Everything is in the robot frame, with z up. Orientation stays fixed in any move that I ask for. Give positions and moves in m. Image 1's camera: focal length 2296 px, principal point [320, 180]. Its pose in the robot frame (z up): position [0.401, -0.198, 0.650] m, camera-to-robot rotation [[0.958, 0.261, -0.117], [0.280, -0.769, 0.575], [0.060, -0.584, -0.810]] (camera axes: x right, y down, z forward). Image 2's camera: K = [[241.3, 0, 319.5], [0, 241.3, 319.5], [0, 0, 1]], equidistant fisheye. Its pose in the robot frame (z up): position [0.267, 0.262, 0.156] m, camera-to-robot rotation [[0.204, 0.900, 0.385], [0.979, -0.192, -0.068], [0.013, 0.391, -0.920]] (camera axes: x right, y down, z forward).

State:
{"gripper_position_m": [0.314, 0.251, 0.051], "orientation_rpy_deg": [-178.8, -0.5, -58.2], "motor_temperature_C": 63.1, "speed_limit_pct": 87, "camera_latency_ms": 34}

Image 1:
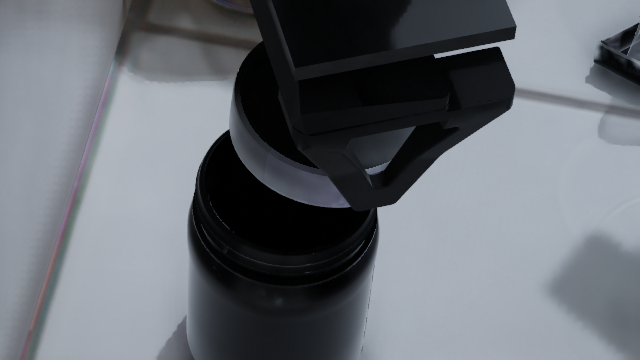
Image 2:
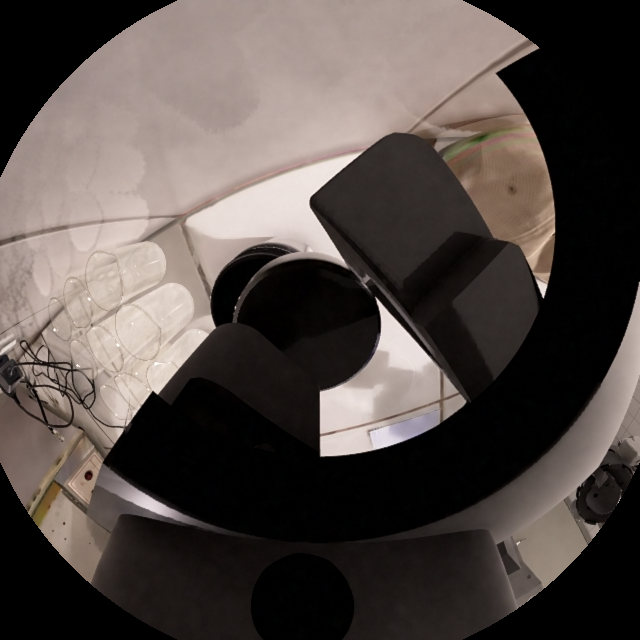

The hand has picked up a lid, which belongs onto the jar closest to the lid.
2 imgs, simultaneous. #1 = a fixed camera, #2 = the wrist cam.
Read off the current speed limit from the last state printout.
87%
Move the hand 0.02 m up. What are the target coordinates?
[0.314, 0.251, 0.071]
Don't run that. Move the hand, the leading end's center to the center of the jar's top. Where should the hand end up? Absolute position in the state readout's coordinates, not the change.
[0.307, 0.229, 0.047]
